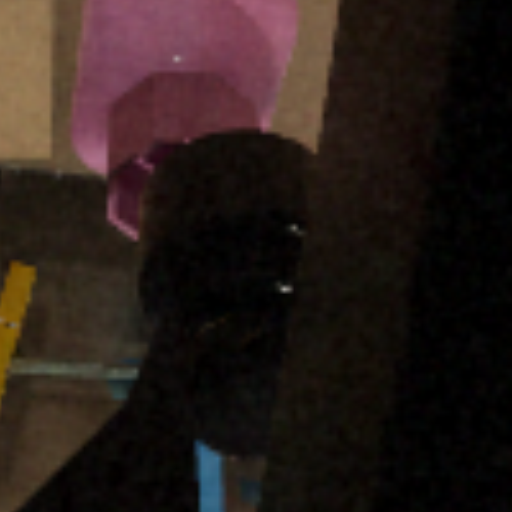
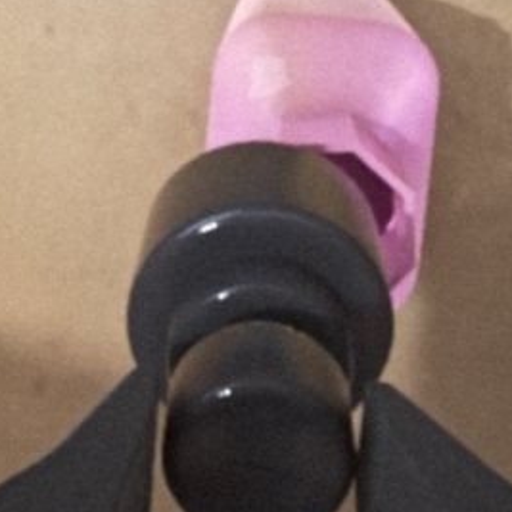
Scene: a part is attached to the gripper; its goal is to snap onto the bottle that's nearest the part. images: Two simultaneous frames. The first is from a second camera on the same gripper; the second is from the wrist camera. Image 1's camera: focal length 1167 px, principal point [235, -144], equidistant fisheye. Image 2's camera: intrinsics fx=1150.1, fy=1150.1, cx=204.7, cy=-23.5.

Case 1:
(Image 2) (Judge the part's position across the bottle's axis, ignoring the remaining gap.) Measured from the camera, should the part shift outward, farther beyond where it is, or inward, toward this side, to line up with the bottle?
Inward

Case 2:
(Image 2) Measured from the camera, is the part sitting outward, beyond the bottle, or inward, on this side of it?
Outward

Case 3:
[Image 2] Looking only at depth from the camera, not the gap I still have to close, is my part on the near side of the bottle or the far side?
It's on the far side.

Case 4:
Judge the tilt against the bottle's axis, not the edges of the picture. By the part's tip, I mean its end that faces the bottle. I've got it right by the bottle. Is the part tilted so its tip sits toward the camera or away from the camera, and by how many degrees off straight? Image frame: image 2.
Tip toward the camera, 7°

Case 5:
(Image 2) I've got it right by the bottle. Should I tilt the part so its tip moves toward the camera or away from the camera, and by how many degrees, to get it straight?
Tip away from the camera, 7°

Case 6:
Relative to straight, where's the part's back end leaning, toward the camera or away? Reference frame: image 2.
It's leaning away from the camera.

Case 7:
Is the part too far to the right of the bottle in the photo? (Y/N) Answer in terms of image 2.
N

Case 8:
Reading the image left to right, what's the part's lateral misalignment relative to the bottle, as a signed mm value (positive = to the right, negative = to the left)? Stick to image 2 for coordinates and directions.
-9.4 mm

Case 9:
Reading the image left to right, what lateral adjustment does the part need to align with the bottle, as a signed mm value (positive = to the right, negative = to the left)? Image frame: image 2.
+9.4 mm
